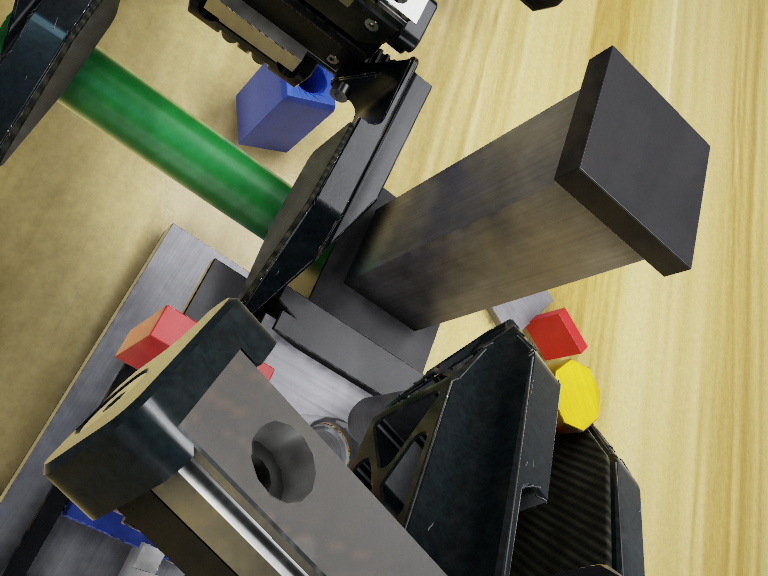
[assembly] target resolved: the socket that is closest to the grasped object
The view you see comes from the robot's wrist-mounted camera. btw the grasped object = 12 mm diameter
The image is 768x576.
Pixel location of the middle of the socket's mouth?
(330, 453)

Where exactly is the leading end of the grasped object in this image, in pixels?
(364, 423)

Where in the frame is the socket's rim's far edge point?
(359, 449)

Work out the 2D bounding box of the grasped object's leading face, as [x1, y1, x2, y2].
[345, 400, 383, 446]

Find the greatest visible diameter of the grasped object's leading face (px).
46

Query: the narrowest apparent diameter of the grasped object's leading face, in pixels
38

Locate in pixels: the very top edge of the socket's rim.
(327, 418)

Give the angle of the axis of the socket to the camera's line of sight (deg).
30

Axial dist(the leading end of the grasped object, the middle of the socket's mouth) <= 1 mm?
No

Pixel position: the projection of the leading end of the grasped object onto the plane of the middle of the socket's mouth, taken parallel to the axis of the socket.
(356, 424)

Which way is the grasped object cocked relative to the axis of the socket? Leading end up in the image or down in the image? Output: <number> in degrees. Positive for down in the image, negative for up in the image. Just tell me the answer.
0

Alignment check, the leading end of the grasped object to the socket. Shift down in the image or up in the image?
Down

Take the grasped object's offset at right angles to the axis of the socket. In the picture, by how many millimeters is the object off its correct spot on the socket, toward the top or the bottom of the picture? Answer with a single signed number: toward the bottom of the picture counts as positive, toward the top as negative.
-6.2 mm

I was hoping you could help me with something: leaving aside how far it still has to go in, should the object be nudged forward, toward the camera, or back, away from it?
forward
